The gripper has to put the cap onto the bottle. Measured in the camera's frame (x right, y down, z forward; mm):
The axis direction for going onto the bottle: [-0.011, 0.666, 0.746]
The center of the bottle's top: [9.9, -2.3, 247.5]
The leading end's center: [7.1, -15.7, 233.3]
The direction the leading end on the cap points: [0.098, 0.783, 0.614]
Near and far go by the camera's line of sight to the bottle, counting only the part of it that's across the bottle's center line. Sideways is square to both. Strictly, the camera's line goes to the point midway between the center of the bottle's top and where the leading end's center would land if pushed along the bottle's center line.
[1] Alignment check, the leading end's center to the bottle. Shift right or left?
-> right
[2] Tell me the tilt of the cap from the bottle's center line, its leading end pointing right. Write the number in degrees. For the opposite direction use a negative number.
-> 7
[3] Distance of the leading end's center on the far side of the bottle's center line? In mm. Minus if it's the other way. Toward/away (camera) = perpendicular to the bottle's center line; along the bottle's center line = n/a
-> 0.4
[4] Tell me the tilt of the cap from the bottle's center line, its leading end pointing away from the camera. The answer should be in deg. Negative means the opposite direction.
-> -10
